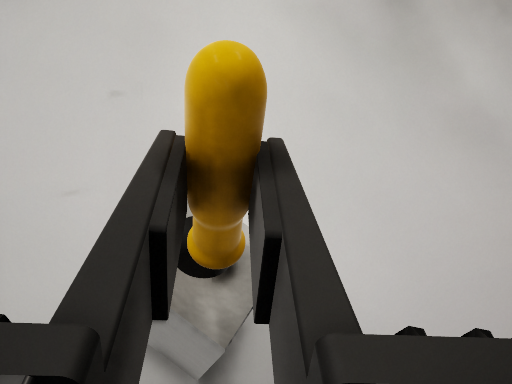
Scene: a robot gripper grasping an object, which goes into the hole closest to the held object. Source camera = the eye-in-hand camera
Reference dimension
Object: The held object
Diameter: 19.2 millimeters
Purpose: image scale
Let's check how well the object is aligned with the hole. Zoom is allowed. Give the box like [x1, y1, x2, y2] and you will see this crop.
[160, 100, 400, 340]
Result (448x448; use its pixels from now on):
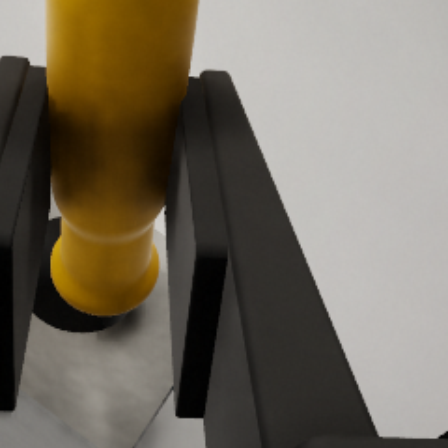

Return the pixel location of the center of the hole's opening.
x=78, y=271

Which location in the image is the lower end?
x=105, y=270

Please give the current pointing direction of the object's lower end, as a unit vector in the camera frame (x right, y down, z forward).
[-0.11, 0.59, 0.80]

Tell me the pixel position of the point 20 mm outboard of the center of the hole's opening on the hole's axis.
x=102, y=217

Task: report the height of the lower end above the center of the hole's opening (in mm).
2.4 mm

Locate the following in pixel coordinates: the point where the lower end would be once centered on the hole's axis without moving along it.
x=81, y=265

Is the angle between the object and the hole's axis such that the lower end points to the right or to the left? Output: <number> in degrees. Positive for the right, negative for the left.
11
